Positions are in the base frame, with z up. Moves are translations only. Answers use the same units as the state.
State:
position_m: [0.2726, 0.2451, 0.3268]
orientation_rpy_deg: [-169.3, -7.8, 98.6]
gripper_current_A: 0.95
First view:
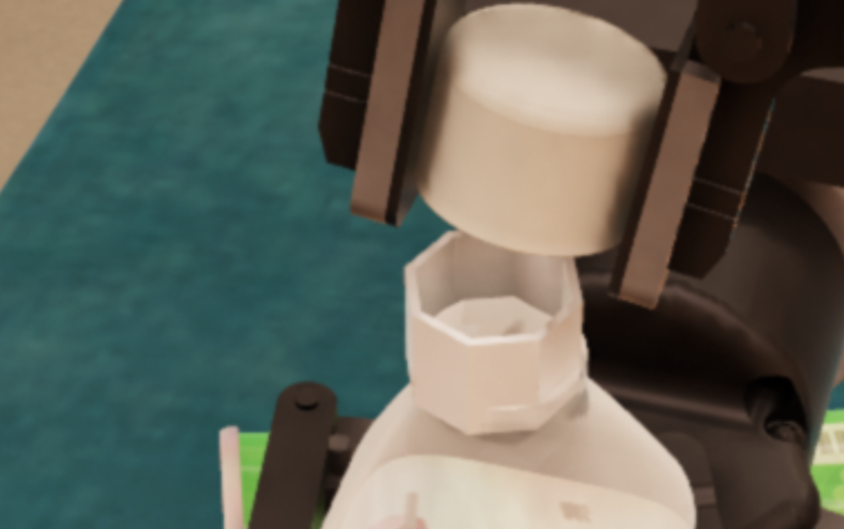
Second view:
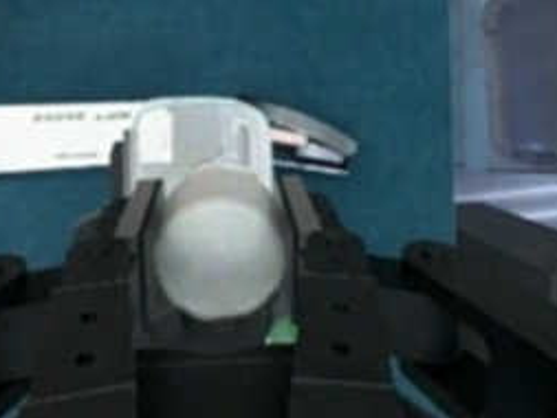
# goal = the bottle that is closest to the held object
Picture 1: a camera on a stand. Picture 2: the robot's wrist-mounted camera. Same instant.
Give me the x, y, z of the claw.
[0.2726, 0.2451, 0.3268]
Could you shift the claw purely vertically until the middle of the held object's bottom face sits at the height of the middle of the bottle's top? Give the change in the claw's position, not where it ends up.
[0.0000, 0.0000, -0.0186]
